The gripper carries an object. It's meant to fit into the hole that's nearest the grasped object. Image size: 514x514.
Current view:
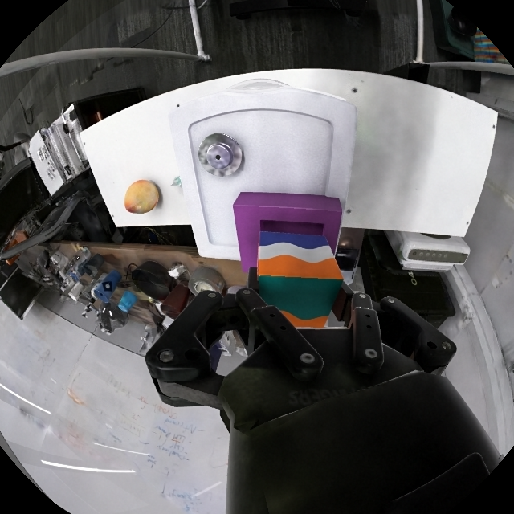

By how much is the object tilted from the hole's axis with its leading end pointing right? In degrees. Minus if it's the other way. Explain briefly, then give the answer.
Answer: Leading end at (288, 260)
50 mm back along its center line: (294, 300)
If it were straight, that would be at (282, 304)
The difference has a component of 11.2 px right
At about 1.35 px/mm, that's 11.2 / 1.35 = 8.3 mm
Its back end leans asin(8.3 / 50) = 10° that way, so its leading end points left
So: -10
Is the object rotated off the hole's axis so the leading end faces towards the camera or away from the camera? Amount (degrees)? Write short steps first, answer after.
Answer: Leading end at (288, 260)
50 mm back along its center line: (294, 300)
If it were straight, that would be at (282, 304)
The difference has a component of 4.5 px towards the camera
At about 0.81 px/mm, that's 4.5 / 0.81 = 5.6 mm
Its back end leans asin(5.6 / 50) = 6° that way, so its leading end points away from the camera
So: Away, 6°
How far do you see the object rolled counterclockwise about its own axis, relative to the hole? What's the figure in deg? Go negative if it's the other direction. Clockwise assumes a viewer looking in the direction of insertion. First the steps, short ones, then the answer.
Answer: Across its leading end, its midline runs from (257, 258) to (318, 262)
Matched to the hole, that would run from (257, 261) to (319, 259)
So it's rolled about 6° clockwise
So: -6
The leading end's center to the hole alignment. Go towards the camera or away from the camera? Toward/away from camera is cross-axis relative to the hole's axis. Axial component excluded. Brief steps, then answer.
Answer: Leading end at (288, 260), hole at (291, 247)
Gap along the axis ≈ 27.4 mm
Pushed straight in, it lands at (291, 242)
Its miss has a component of 5.4 px towards the camera
Scale that way ≈ 0.78 px/mm
Offset = 5.4 / 0.78 = 6.9 mm
So: Away
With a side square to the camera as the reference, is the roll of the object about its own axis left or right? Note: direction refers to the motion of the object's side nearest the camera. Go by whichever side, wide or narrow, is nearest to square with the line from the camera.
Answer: Right
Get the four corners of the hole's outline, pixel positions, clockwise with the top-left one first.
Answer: (259, 219), (325, 223), (318, 271), (263, 267)
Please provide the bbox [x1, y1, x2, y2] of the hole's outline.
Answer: [259, 219, 325, 271]
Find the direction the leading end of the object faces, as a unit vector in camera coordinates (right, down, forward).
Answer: [0.03, -0.58, 0.82]
